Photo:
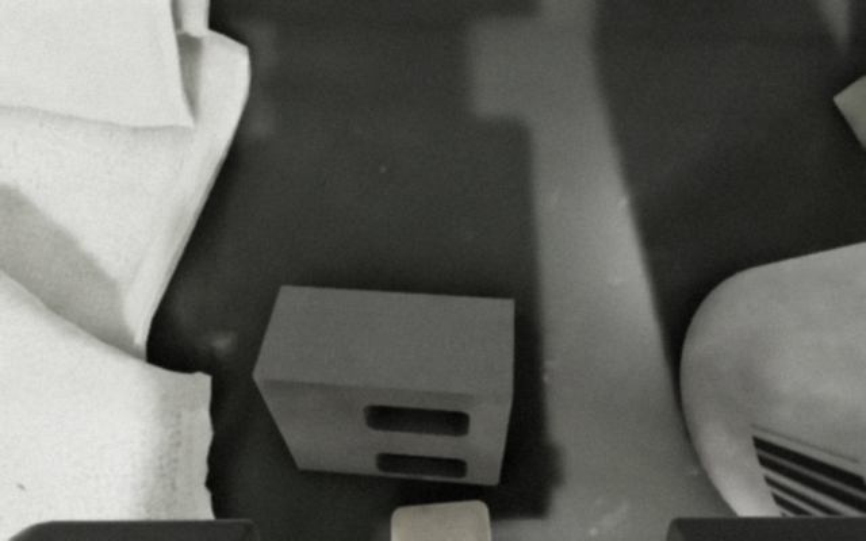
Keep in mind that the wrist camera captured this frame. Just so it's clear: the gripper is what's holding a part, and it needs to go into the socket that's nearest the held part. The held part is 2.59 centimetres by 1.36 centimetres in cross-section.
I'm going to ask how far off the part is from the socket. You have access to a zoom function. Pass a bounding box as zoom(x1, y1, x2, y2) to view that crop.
zoom(330, 301, 570, 541)
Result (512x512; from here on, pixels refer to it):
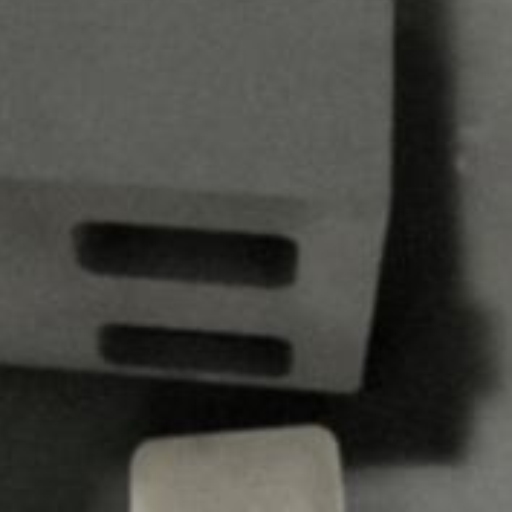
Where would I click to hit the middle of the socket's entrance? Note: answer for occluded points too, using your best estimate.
[194, 351]
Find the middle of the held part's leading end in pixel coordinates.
[236, 447]
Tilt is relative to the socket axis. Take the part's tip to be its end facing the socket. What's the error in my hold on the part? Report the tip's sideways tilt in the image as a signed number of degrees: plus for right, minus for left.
-8°
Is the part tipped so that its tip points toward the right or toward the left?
Its tip points toward the left.
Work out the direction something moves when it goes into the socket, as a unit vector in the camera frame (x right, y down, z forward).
[0.09, -0.77, 0.63]
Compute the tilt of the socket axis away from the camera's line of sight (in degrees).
69 degrees
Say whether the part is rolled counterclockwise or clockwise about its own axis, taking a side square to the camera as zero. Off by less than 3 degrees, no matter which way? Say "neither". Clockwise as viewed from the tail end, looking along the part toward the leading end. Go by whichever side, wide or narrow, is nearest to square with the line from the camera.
Counterclockwise
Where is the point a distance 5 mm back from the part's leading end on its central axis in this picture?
[238, 486]
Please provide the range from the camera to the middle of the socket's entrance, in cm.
18.5 cm
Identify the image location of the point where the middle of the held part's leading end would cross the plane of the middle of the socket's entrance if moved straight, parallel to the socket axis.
[244, 347]
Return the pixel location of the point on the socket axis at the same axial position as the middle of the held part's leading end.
[183, 450]
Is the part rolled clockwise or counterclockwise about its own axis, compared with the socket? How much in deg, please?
Counterclockwise, 5 degrees
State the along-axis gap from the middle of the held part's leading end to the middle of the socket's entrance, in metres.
0.0131 m
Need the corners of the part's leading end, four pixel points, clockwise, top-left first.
[132, 434], [329, 414], [334, 461], [147, 479]
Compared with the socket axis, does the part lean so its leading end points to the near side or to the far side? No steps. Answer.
Far side
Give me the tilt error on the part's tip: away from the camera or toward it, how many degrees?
Away from the camera, 9°
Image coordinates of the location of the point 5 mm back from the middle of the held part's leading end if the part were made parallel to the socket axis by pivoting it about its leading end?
[232, 488]
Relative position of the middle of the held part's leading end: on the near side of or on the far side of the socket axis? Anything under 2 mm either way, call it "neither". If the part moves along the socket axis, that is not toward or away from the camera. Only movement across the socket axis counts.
Near side
